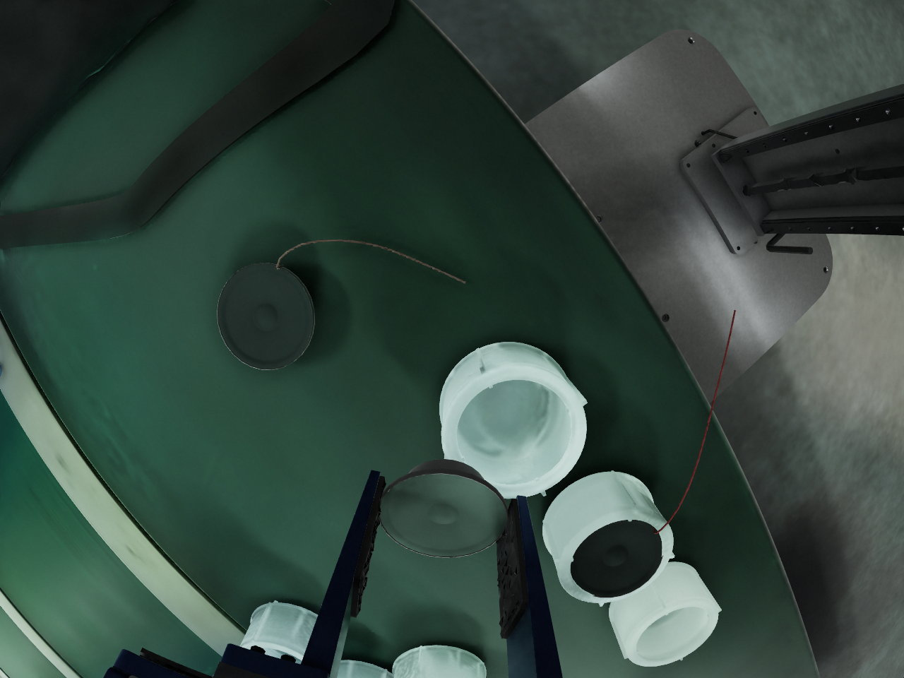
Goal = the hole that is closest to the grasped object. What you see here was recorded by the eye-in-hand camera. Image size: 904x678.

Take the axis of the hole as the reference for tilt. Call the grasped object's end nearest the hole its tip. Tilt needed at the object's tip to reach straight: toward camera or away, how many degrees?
Away, 15°

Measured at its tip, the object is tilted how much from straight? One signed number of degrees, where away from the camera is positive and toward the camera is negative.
-15°

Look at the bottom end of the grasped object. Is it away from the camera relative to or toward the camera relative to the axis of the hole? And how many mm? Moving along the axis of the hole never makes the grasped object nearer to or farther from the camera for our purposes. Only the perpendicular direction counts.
away, 17.1 mm

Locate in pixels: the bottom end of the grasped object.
x=445, y=485

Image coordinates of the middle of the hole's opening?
x=515, y=436

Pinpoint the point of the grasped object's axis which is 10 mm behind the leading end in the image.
x=444, y=502

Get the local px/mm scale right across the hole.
2.4

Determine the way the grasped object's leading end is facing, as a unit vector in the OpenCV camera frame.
[0.04, -0.44, 0.90]

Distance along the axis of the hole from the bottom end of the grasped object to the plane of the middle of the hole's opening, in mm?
6.0 mm

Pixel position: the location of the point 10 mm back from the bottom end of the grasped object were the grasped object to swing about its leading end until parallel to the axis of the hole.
x=444, y=497

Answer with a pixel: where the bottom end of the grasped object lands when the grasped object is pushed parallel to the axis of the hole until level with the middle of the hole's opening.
x=445, y=479
